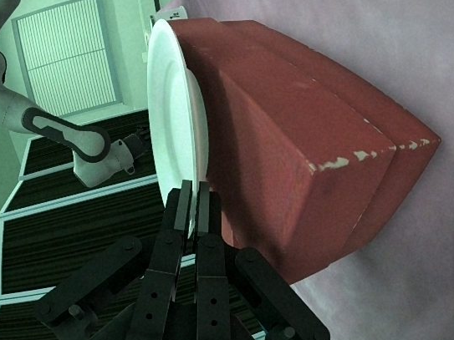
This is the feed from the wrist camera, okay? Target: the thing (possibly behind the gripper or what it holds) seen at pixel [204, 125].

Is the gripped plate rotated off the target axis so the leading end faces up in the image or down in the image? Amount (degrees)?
Down, 6.6°
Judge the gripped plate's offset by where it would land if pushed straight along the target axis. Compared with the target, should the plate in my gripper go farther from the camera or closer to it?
It should go closer to the camera.
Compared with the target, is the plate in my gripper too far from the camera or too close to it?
It's too far from the camera.
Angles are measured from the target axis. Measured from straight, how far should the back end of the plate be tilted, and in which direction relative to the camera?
2.7°, away from the camera
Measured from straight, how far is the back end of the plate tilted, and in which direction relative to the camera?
2.7°, toward the camera
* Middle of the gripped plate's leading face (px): (188, 128)
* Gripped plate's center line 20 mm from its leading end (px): (164, 130)
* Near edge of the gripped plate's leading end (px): (207, 124)
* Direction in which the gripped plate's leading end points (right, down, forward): [0.96, -0.14, 0.23]
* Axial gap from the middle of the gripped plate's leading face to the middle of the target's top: 0.0093 m
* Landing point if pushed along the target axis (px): (199, 125)
